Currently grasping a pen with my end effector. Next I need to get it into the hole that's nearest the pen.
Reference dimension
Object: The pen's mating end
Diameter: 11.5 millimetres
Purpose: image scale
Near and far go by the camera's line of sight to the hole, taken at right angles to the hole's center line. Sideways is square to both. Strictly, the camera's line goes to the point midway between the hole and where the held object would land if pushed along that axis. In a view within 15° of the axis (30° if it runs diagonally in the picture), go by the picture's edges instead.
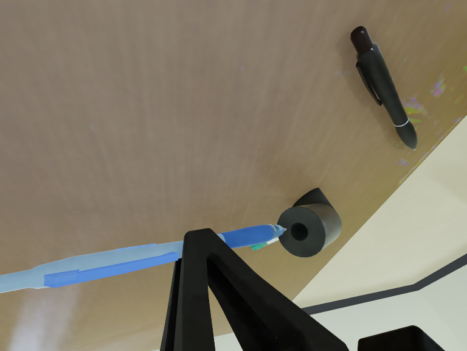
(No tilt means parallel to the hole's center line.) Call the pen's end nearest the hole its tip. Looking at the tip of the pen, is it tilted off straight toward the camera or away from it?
Toward

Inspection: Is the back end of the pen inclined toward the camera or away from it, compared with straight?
The back end is inclined 15° away from the camera.

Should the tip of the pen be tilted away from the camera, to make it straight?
Yes

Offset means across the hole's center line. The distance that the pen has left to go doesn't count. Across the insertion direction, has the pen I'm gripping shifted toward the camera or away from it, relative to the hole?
It has shifted away from the camera.

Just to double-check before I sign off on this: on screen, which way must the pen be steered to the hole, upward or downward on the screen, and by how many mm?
Downward, 4.7 mm

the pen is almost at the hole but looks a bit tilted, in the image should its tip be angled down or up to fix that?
its tip should be angled up.

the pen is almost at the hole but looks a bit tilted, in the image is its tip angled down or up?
its tip is angled down.

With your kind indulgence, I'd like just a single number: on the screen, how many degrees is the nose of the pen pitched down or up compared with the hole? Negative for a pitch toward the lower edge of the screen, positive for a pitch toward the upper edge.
-5°
